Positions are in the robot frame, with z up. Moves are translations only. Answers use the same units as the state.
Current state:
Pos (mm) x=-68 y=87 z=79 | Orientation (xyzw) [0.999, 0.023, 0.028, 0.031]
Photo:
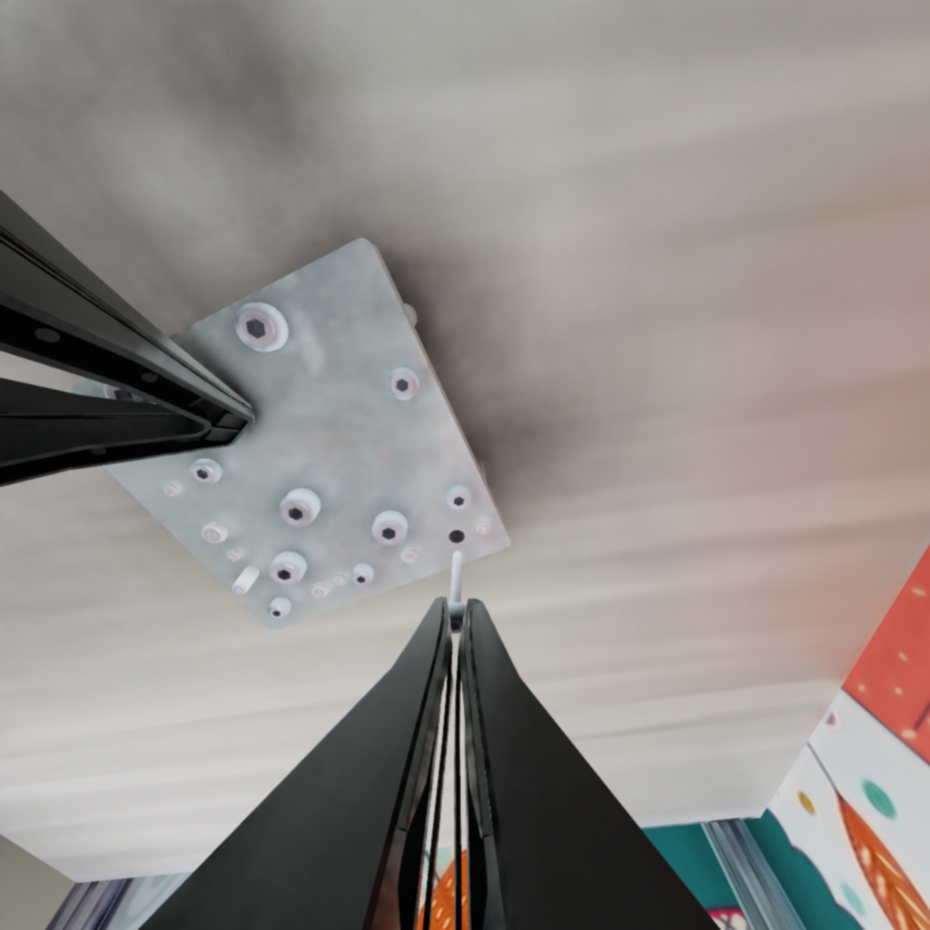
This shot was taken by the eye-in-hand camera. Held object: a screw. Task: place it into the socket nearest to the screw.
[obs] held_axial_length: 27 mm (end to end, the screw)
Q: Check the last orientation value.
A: [0.999, 0.023, 0.028, 0.031]
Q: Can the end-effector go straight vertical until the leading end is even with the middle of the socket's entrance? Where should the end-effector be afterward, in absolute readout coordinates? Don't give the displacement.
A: x=-68 y=87 z=64
